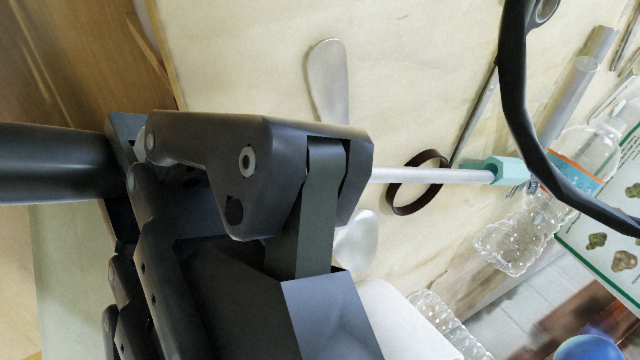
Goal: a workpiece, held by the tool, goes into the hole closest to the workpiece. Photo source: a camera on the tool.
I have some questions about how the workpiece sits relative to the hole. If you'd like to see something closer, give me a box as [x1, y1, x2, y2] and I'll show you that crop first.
[440, 130, 540, 230]
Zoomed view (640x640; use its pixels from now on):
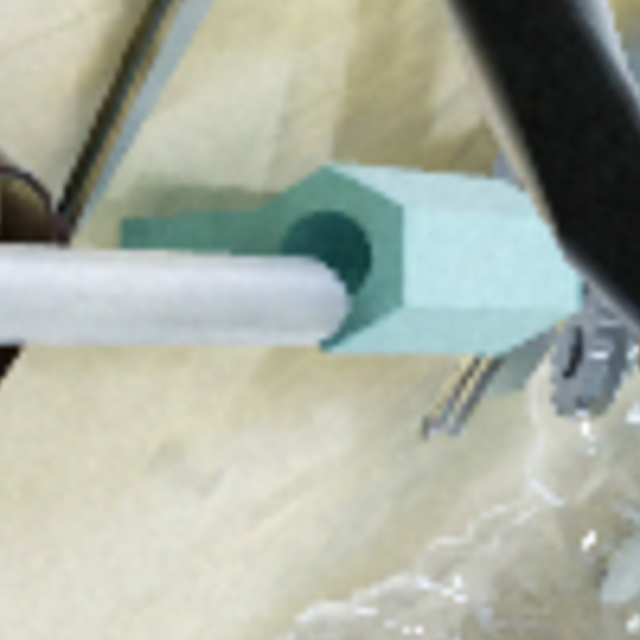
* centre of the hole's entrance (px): [324, 258]
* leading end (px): [314, 302]
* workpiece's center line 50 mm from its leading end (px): [84, 296]
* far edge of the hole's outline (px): [279, 256]
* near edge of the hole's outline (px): [372, 259]
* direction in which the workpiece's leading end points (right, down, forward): [0.78, 0.01, 0.63]
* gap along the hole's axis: 2.1 mm
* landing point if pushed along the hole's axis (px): [323, 302]
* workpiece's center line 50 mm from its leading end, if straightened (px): [90, 295]

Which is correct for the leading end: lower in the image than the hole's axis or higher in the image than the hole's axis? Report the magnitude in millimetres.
lower, 5.5 mm

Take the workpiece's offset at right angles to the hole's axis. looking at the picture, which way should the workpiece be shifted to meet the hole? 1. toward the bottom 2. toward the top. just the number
2
